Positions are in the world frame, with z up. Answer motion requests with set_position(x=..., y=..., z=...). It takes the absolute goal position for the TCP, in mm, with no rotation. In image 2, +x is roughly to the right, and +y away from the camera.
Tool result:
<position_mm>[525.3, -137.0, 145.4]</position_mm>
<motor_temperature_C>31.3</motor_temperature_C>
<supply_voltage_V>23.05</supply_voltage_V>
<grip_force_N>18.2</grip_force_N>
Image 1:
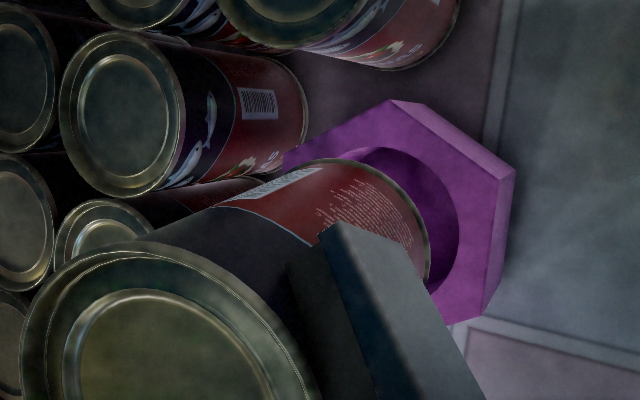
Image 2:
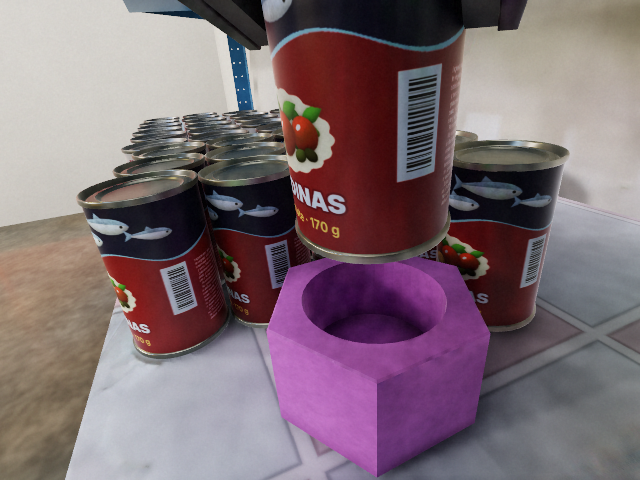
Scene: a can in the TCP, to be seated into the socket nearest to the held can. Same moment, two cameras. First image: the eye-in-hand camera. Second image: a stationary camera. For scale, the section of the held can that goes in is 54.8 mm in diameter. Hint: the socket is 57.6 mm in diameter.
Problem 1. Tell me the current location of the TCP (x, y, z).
[525.3, -137.0, 145.4]

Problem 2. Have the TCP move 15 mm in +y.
set_position(x=525.3, y=-122.0, z=145.4)

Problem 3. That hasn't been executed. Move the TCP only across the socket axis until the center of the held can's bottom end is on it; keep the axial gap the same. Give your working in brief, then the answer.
Now at [525.3, -137.0, 145.4]
Move by [0.3, 0.3, 0.0]
x: 525.3 + 0.3 = 525.6
y: -137.0 + 0.3 = -136.7
z: 145.4 + 0.0 = 145.4
Final answer: set_position(x=525.6, y=-136.7, z=145.4)
